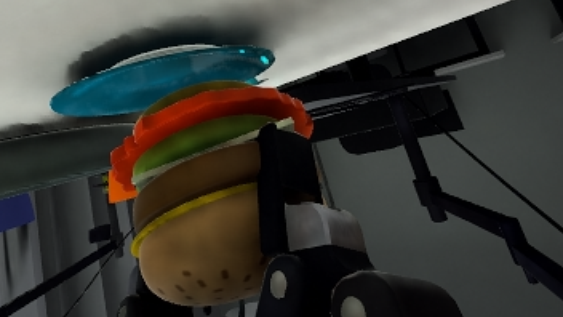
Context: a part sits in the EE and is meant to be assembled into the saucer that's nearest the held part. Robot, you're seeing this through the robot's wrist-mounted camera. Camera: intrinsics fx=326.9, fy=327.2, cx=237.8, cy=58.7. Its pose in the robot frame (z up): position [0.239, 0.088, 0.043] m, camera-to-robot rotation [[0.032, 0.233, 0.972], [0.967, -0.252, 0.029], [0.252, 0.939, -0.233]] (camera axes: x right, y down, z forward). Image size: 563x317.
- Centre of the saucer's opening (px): (172, 87)
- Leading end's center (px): (205, 119)
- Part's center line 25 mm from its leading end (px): (217, 174)
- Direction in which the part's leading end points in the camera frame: [-0.25, -0.74, 0.62]
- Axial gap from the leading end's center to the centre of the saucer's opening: 18.5 mm

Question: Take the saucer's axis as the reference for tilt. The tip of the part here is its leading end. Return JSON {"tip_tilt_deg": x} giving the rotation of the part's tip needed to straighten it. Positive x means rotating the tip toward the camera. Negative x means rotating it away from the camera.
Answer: {"tip_tilt_deg": 25}

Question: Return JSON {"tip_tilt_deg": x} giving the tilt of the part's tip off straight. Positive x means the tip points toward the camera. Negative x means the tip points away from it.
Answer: {"tip_tilt_deg": -25}

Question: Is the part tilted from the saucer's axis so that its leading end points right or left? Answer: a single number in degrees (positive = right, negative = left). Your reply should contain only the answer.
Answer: 1

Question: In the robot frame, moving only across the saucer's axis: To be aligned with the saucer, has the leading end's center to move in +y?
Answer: No

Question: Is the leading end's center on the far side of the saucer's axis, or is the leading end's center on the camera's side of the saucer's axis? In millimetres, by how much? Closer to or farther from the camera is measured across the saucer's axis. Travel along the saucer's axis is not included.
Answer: Hard to tell from this view: probably between 9.0 mm to the camera's side and 6.0 mm to the far side. A closer look or another angle would help.

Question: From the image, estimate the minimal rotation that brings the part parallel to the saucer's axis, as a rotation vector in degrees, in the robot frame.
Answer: [2, 25, 0]

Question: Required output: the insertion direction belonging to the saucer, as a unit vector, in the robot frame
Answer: [0.00, 0.00, -1.00]

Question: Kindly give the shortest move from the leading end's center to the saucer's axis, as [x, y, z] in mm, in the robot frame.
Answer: [3.1, -11.8, 0.0]

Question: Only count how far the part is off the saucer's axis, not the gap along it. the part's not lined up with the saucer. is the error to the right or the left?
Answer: to the right

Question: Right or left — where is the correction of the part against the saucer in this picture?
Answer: Left
